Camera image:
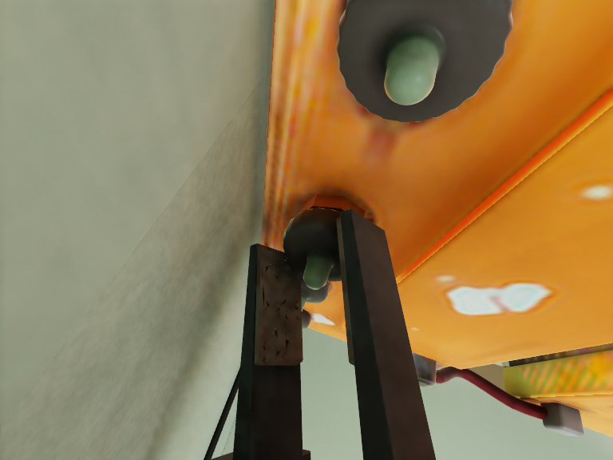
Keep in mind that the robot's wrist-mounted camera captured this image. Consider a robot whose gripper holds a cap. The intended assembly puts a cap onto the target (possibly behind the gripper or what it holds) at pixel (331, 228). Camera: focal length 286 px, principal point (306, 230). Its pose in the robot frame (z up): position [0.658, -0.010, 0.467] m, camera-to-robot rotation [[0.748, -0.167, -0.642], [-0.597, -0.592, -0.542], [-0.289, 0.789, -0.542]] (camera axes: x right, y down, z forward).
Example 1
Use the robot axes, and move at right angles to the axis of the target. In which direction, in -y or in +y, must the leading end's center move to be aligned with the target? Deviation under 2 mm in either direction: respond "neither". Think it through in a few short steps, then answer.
Move right ≈ 0.3 mm, along [0.71, -0.70, 0.00]
Move away from the camera ≈ 0.1 mm, along [-0.70, -0.71, 0.00]
y: 0.3 × -0.7 + 0.1 × -0.71 = -0.3 mm
=> neither

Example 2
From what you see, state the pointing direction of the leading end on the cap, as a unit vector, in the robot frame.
[-0.13, -0.13, -0.98]

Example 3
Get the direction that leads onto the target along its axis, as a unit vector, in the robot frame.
[0.00, 0.00, -1.00]

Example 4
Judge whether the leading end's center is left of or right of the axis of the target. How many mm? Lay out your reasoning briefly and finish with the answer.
Leading end at (327, 239), target at (331, 228)
Gap along the axis ≈ 6.1 mm
Pushed straight on, it lands at (330, 228)
Its miss has a component of 0.8 px left
Scale that way ≈ 2.26 px/mm
Offset = 0.8 / 2.26 = 0.4 mm
=> 0.4 mm left

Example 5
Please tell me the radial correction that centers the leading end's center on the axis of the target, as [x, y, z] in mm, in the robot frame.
[0.2, -0.3, 0.0]

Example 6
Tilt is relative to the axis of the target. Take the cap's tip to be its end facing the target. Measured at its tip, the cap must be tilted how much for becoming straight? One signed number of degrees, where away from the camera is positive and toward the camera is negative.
-11°

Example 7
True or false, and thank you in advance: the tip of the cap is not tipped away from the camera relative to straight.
False
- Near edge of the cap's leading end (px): (336, 208)
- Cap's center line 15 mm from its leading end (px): (318, 265)
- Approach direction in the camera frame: [0.29, -0.79, 0.54]
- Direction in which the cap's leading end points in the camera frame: [0.27, -0.67, 0.69]
